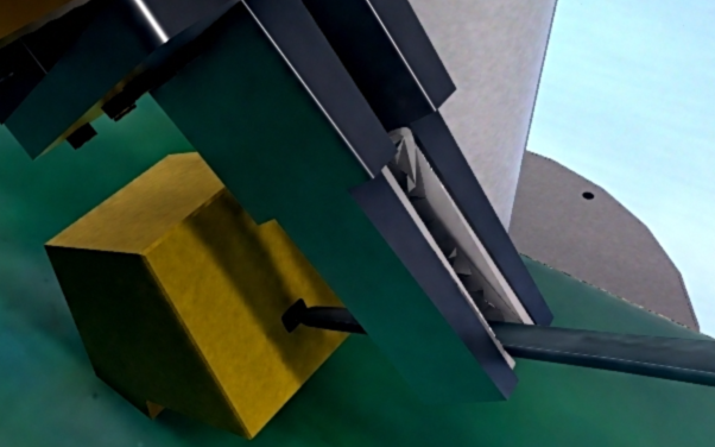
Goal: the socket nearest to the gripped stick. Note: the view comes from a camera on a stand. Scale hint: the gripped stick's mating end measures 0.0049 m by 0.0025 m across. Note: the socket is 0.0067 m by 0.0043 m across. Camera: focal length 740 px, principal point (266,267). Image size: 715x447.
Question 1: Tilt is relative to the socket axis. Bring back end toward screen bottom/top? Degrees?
Toward screen bottom, 2°

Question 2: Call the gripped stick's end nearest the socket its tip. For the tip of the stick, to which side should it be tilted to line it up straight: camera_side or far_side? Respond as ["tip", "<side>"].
["tip", "far_side"]

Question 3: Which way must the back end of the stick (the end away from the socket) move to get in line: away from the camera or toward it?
Toward it
